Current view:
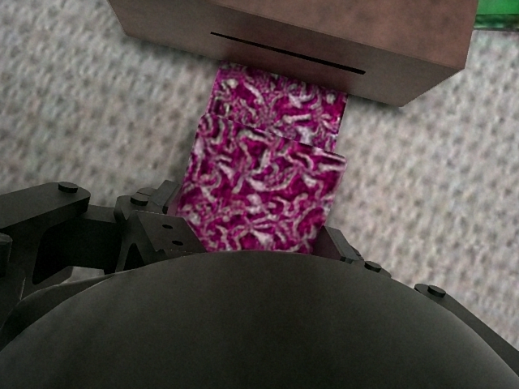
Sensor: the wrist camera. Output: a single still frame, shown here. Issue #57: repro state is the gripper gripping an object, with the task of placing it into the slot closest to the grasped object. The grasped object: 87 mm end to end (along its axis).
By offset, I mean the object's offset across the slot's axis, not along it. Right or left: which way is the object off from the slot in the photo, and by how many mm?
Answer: Right, 3 mm
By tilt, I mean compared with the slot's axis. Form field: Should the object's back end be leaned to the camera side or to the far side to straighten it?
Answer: The back end should be leaned 17° to the camera side.
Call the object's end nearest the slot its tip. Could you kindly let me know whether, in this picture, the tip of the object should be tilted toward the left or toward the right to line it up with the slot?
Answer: The tip should be tilted toward the left.
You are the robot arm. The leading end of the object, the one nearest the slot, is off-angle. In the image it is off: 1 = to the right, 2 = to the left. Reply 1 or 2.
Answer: 1
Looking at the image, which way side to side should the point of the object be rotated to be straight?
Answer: Left
